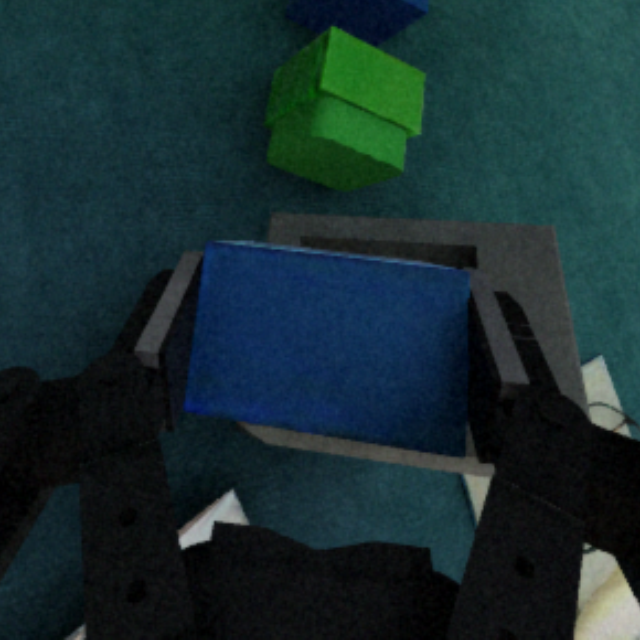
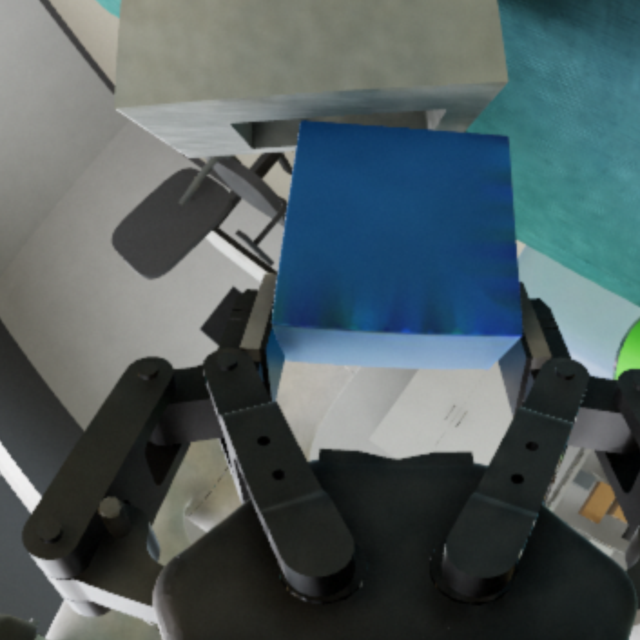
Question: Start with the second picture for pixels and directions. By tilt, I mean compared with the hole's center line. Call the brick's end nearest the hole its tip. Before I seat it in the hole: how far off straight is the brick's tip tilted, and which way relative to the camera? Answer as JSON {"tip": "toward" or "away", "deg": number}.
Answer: {"tip": "away", "deg": 24.4}

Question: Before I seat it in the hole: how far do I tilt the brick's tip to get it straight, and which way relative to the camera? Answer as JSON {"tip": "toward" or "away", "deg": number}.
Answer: {"tip": "toward", "deg": 24.4}

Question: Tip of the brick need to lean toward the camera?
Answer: Yes

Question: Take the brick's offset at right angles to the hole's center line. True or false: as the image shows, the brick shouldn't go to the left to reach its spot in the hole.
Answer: False

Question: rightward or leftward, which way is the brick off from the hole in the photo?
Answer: rightward

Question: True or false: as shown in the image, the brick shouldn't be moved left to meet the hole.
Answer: False

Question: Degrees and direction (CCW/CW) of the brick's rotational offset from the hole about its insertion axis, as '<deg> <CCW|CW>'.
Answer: 1.6 CW

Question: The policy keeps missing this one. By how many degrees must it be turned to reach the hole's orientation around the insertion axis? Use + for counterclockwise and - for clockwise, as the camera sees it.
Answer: 1.6°

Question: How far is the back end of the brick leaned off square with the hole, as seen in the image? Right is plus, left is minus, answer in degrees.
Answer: -6.4°

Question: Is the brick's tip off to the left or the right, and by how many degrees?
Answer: The right, 6.4°

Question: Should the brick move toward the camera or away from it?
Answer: away

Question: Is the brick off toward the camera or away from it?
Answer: toward
